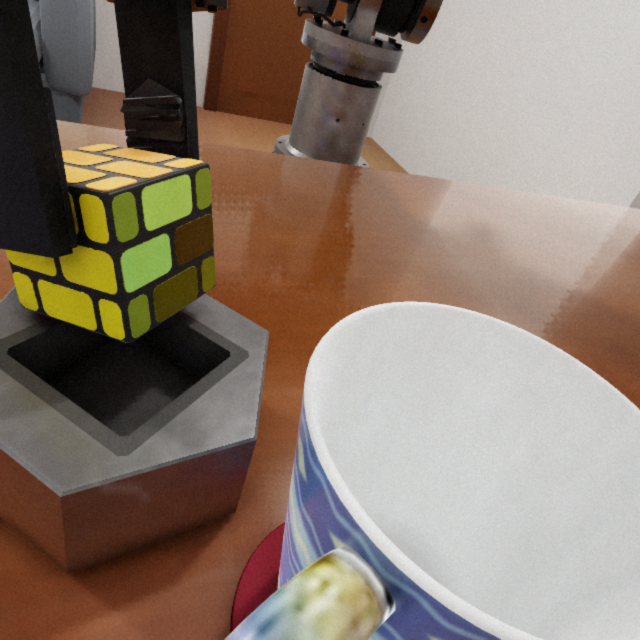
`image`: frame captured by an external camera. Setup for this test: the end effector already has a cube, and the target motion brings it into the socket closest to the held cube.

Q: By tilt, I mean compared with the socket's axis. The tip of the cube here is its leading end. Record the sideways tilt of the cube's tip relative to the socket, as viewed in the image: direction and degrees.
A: Right, 9°
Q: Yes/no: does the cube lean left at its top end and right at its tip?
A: yes
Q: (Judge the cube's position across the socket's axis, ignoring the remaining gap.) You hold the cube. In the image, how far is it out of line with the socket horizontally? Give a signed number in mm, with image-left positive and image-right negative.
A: +1.5 mm
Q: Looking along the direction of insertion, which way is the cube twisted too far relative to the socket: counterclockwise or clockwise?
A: counterclockwise
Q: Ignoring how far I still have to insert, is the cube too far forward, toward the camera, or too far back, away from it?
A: It's too far back.
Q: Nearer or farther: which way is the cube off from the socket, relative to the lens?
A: Farther
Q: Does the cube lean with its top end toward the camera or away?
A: away
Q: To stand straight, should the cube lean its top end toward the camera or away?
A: toward
